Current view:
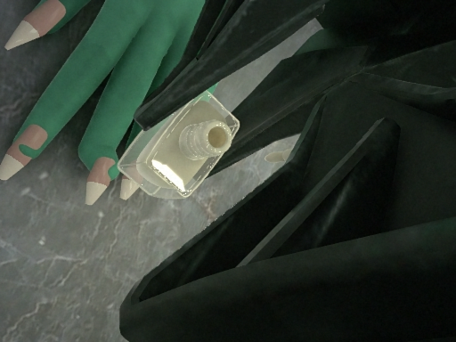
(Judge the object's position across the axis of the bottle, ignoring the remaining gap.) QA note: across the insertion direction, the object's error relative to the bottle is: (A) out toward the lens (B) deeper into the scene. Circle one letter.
B
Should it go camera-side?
Yes.
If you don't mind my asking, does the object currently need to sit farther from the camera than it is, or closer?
closer
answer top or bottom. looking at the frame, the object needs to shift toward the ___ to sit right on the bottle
top
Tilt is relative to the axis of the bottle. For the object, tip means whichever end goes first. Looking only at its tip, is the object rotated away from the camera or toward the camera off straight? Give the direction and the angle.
Away from the camera, 4°
